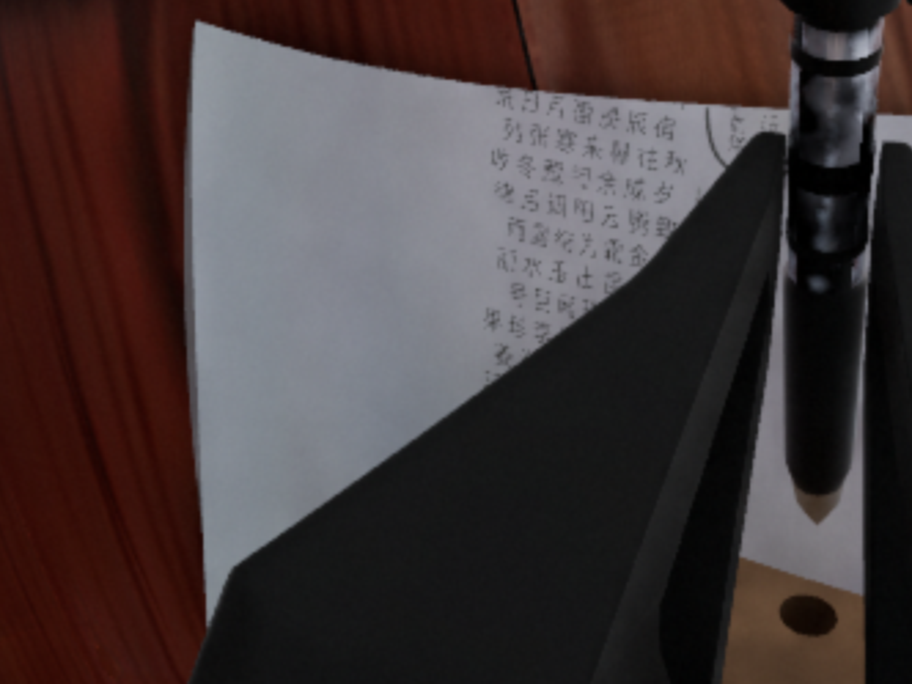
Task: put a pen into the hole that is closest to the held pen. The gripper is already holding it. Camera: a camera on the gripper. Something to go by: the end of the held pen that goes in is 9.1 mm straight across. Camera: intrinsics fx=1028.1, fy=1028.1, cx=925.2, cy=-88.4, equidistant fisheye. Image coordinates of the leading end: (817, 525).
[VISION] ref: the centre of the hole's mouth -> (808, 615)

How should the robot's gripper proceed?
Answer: Tilt the pen's back end 6.6° right and 16.9° to the far side, pivoting on its leading end. Shift the pen 2.5 mm right and 0.7 mm to the far side. Then push it straight in.
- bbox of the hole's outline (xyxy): [779, 594, 837, 636]
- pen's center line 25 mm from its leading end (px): (819, 434)
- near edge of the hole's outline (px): (802, 635)
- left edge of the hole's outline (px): (779, 607)
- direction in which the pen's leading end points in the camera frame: [-0.09, 0.91, 0.41]
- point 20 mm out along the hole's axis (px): (830, 535)
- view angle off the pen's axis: 31.4°
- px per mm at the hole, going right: 6.1
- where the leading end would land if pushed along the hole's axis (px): (793, 614)
